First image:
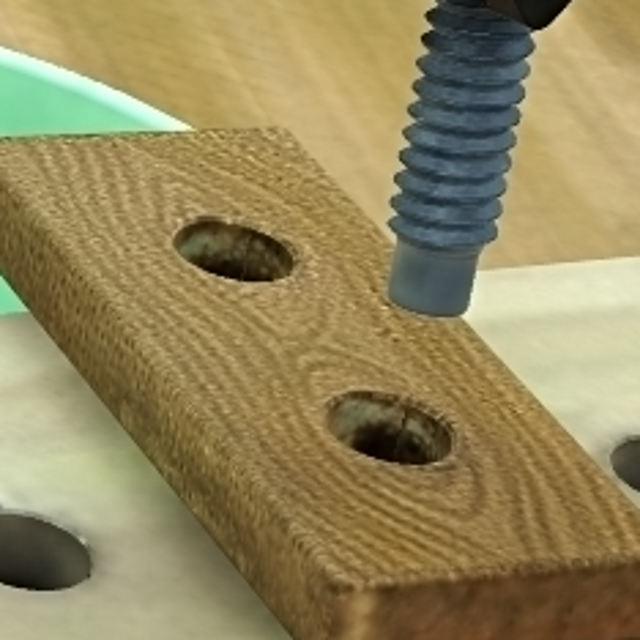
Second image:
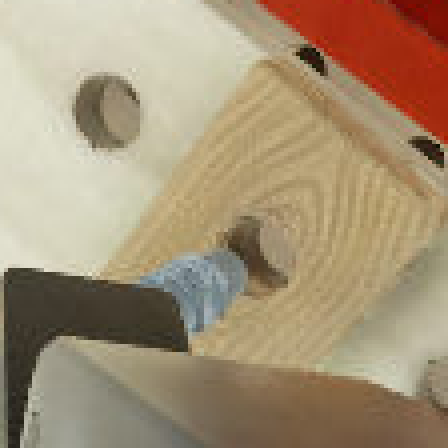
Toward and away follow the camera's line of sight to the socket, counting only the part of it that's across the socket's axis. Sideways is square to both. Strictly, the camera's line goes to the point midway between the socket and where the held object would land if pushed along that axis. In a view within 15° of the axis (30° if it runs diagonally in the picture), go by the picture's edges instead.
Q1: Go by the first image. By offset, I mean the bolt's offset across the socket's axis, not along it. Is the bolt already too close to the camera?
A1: Yes
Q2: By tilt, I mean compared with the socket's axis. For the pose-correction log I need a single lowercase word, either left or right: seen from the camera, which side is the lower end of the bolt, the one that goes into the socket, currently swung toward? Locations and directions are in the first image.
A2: right
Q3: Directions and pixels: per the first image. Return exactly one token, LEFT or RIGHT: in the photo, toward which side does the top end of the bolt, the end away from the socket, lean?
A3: LEFT
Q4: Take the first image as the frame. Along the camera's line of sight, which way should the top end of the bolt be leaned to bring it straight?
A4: Toward the camera
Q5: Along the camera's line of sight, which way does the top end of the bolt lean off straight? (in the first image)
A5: Away from the camera
